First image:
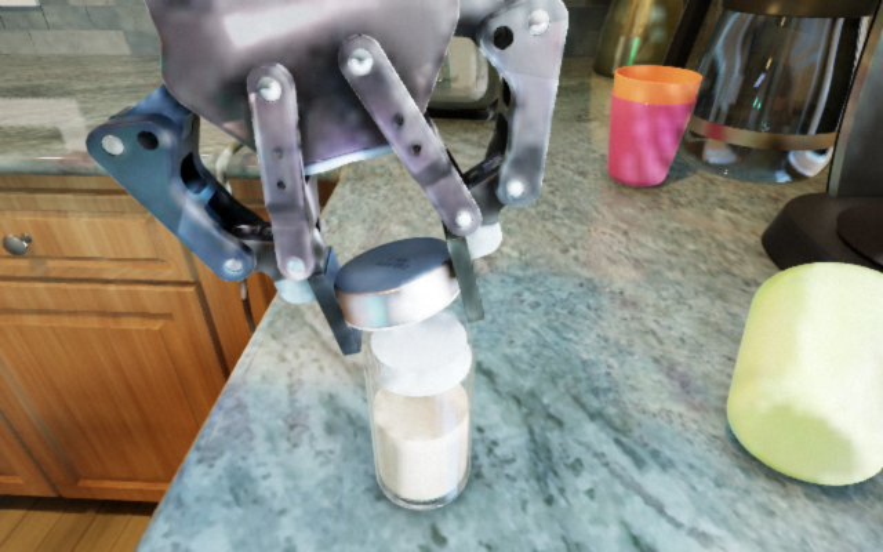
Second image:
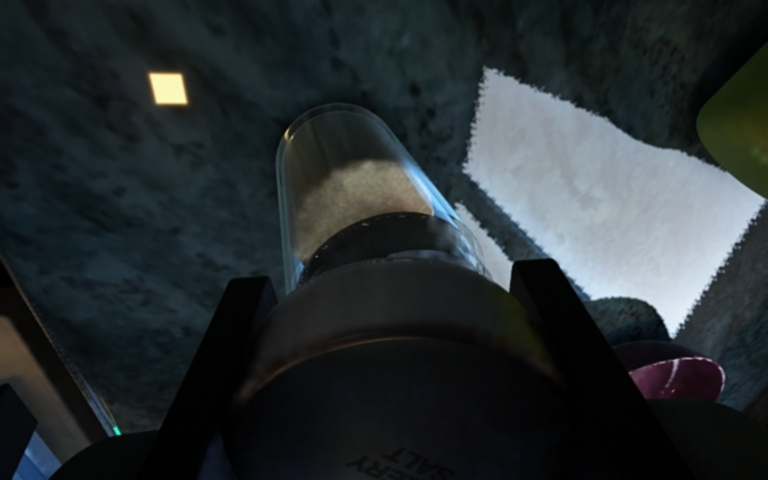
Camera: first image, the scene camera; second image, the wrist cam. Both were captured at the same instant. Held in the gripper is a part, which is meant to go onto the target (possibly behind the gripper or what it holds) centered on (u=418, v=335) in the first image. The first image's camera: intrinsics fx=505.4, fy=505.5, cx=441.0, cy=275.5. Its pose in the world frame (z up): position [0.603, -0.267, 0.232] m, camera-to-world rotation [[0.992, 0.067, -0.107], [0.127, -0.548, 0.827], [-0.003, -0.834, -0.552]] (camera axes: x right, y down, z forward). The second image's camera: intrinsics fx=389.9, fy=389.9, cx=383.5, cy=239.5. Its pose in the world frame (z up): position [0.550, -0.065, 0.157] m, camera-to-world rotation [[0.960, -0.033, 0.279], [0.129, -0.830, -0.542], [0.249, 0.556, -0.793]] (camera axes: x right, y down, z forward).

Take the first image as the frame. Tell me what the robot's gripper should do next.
Tilt the part's tail end 13 degrees right and 8 degrees to the near side, pivoting on its leading end. Move the part 5.6 mm right and 5.8 mm to the near side. Then push it straight on.
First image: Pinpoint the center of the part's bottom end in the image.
(402, 296)
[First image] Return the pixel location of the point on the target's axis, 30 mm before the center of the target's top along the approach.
(416, 269)
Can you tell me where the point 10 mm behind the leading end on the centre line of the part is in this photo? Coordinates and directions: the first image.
(394, 273)
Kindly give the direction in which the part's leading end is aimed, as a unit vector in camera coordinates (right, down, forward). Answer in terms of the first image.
[0.23, 0.87, 0.43]
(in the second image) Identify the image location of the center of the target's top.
(403, 327)
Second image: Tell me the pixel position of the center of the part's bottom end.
(395, 378)
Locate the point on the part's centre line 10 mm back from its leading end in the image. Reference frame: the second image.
(398, 435)
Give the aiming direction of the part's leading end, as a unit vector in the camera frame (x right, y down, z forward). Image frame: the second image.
[-0.02, -0.47, 0.88]
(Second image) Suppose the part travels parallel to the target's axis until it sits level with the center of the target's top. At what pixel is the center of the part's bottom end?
(374, 314)
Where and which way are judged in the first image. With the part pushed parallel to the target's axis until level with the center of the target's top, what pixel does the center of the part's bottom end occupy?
(403, 326)
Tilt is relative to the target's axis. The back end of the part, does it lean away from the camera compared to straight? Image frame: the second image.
No
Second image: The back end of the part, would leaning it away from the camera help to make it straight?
Yes
